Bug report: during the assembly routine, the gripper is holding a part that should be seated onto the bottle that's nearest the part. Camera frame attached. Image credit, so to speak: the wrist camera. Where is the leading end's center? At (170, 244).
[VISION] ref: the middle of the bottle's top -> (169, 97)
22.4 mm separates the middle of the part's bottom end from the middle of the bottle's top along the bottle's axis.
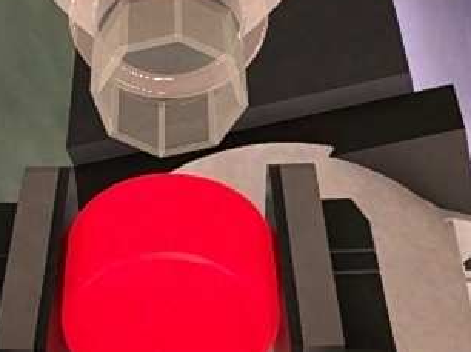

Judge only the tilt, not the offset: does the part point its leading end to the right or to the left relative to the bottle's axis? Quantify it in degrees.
0.4 degrees left
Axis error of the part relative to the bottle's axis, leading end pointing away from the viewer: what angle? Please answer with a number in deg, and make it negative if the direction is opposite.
0.4
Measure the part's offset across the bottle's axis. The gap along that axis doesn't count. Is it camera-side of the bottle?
No.
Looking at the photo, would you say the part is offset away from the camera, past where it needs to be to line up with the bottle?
Yes
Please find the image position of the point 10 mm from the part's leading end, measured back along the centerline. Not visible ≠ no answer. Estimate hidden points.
(170, 295)
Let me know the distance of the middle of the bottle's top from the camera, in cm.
19.0 cm
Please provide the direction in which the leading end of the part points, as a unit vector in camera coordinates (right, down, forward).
[-0.02, -0.66, 0.75]
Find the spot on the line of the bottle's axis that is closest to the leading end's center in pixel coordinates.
(169, 196)
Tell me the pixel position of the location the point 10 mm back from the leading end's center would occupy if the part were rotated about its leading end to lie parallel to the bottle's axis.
(170, 295)
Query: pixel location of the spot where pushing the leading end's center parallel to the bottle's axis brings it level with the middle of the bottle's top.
(170, 144)
